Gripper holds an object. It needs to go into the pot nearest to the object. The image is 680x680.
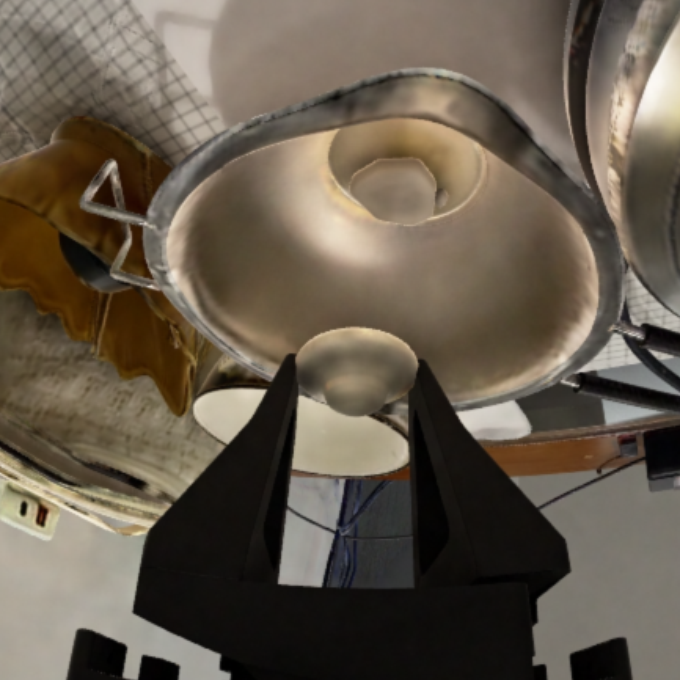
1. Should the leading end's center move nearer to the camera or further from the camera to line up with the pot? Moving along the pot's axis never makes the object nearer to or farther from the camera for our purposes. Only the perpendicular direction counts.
Nearer
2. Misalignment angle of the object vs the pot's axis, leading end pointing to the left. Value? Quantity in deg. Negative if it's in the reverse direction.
8
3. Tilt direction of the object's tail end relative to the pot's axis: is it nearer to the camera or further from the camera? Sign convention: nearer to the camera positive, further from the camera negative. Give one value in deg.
8
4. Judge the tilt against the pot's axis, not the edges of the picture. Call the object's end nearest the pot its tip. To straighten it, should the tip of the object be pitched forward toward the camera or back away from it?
The tip should be pitched forward toward the camera.
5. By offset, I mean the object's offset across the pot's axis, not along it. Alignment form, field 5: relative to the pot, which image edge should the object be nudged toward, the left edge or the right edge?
Right edge
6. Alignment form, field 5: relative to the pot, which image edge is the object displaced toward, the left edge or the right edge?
Left edge
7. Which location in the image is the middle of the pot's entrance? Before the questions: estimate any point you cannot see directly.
(381, 311)
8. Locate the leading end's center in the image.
(356, 361)
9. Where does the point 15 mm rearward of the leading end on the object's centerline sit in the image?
(355, 405)
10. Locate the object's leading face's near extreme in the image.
(361, 323)
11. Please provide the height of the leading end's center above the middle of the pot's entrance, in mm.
4 mm
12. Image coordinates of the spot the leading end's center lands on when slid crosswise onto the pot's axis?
(379, 323)
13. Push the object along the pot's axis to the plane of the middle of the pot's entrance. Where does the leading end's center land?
(358, 350)
